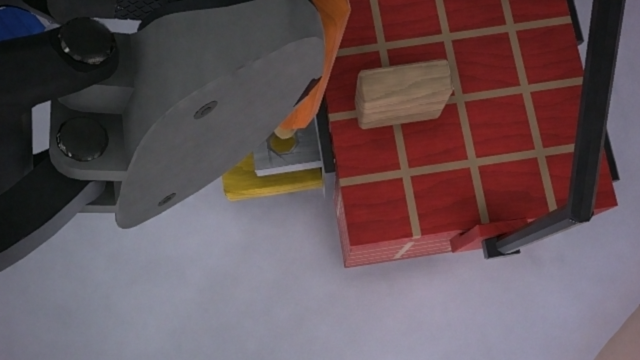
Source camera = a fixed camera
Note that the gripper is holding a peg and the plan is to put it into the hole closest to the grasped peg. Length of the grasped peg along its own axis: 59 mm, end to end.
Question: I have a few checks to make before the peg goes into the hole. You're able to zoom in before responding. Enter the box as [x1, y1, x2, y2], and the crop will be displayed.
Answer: [250, 90, 350, 190]
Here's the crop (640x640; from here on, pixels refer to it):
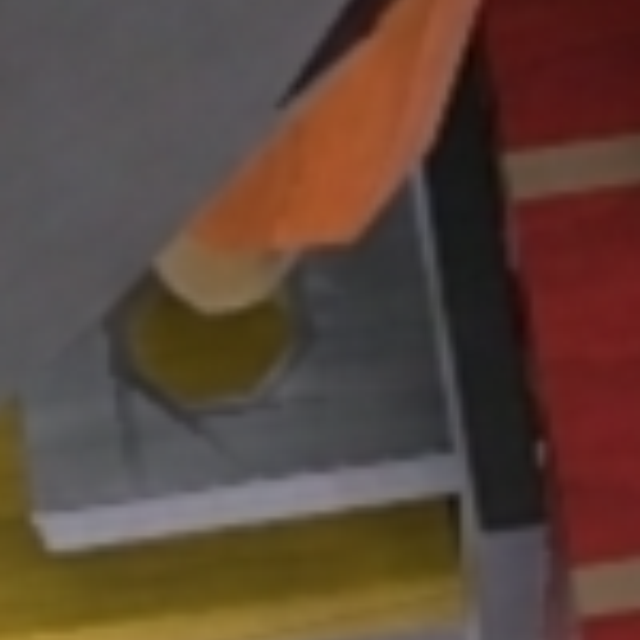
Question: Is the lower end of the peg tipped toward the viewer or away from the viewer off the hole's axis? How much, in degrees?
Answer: 7° toward
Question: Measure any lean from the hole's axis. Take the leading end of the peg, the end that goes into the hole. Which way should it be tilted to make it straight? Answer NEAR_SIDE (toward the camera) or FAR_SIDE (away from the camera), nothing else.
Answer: FAR_SIDE
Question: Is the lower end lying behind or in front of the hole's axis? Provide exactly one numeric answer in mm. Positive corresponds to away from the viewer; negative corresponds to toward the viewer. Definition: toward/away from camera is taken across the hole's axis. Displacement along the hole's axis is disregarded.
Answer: -1.6
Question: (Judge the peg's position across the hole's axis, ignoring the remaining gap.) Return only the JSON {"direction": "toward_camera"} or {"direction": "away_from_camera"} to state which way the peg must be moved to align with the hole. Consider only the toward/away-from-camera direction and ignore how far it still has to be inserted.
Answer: {"direction": "away_from_camera"}
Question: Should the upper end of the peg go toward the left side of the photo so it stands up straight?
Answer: Yes
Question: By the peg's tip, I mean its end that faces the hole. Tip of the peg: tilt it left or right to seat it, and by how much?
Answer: Right by 11°
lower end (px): (212, 278)
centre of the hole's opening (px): (206, 318)
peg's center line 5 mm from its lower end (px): (225, 225)
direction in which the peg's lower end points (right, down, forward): [-0.16, 0.37, 0.91]
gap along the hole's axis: 11.2 mm
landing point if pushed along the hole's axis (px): (227, 349)
